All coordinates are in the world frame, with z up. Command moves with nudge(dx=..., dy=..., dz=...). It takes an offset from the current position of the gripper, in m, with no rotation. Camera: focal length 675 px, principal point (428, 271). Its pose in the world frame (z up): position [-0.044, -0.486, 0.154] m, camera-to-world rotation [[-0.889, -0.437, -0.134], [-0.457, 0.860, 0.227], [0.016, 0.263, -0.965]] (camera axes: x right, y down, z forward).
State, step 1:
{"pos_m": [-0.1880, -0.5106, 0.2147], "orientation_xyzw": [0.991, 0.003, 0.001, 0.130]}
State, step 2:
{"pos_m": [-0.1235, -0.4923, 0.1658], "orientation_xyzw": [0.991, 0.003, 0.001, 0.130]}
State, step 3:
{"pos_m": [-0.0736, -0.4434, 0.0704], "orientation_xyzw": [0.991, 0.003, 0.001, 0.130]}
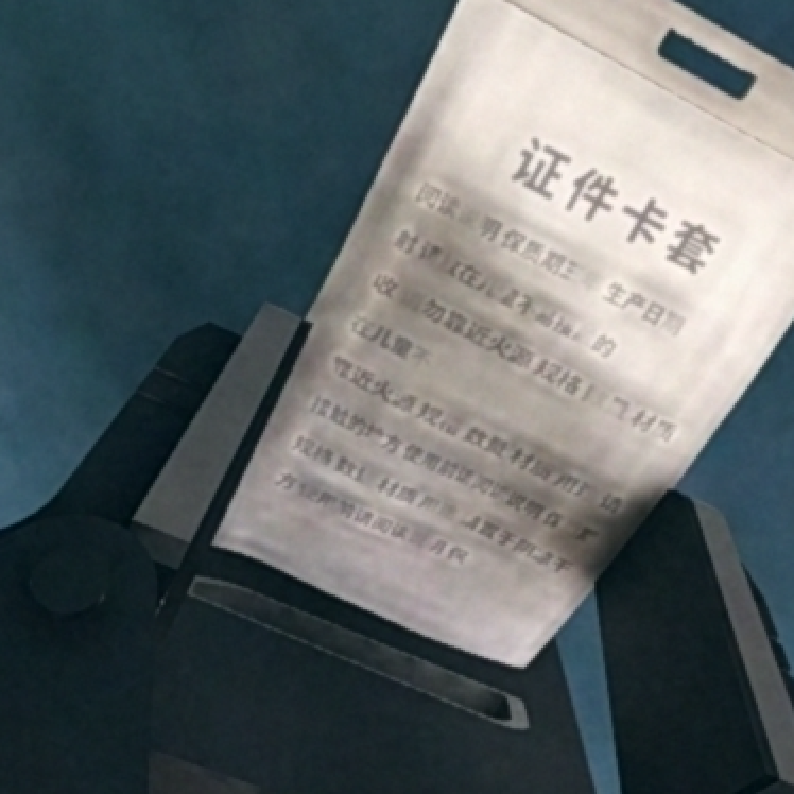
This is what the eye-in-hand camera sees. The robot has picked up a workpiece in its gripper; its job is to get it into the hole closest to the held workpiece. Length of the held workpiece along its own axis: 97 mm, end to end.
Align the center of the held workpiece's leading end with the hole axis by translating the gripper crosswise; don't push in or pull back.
nudge(dx=-0.0036, dy=0.0000, dz=-0.0050)

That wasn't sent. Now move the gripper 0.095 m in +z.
nudge(dx=0.0000, dy=0.0000, dz=0.0950)

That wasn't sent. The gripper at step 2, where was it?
[-0.1235, -0.4923, 0.1658]
